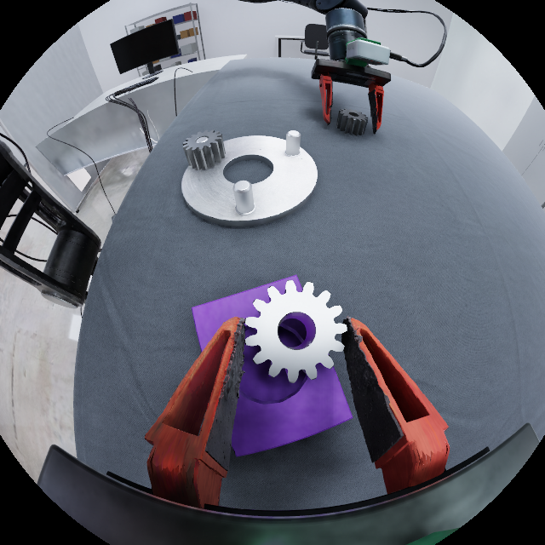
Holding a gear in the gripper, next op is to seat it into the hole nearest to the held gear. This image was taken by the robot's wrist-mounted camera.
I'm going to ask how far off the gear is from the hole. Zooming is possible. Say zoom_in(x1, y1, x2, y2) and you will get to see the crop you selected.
zoom_in(150, 240, 410, 500)
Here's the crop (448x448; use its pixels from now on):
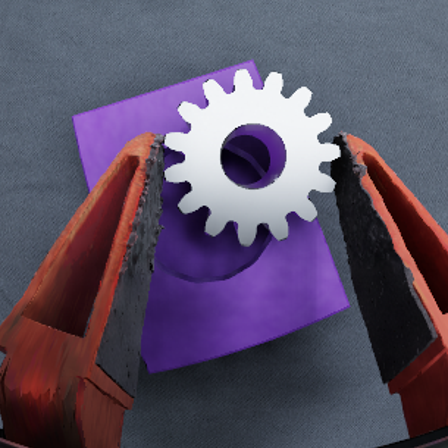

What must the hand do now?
Swing the gear's rear end 8° up in the image, pivoting on its leading end. Move the gear 13 mm left and 15 mm down in the image. Then push it straight in.
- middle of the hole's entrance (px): [202, 210]
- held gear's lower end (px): [245, 159]
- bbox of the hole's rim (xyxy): [129, 138, 276, 282]
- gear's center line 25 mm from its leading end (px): [253, 156]
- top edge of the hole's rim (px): [202, 138]
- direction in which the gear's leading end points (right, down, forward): [0.01, 0.30, 0.95]

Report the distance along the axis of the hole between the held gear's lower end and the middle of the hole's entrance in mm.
Can't tell exactly when looking along the axis: about 2 to 15 mm. A look from the side would help.
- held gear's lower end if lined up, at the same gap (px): [201, 209]
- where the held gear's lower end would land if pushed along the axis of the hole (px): [243, 163]
